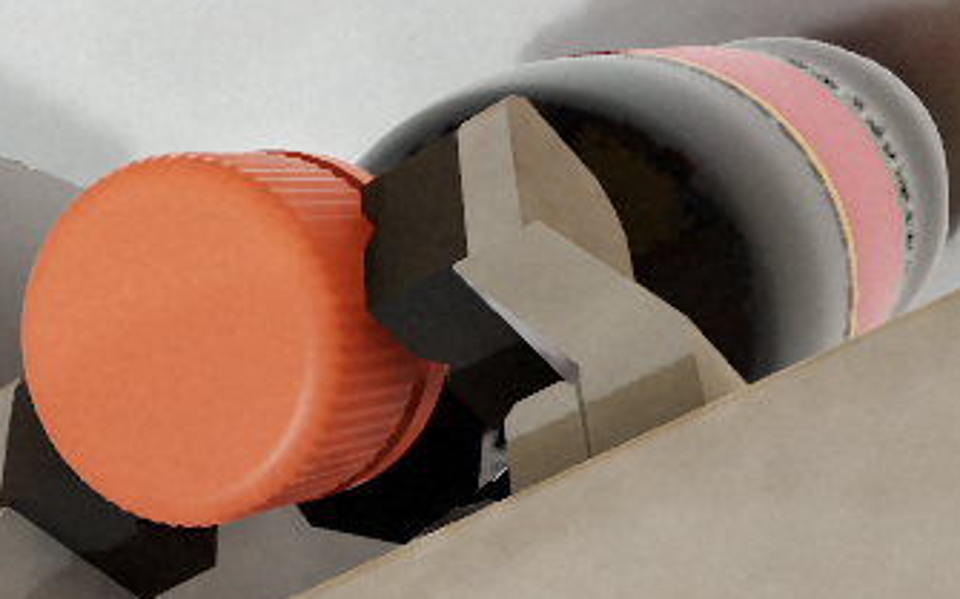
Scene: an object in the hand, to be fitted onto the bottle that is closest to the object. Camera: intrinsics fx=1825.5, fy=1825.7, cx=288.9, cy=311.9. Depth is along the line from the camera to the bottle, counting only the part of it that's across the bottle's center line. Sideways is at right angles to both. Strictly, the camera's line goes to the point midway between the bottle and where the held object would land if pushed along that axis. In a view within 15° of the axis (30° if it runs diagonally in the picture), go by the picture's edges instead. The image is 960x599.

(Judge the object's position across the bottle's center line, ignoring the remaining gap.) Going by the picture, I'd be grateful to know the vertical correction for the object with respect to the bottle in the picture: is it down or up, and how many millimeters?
Down, 10 mm
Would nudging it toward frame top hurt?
Yes
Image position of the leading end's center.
(292, 324)
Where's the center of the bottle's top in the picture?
(366, 417)
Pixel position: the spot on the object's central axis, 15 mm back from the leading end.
(206, 336)
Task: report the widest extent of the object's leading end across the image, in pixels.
346
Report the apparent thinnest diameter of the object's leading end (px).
306
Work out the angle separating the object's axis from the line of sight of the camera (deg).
28
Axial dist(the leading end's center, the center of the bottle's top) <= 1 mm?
no
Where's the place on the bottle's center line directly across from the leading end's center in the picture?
(316, 444)
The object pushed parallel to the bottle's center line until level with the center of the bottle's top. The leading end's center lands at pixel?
(344, 304)
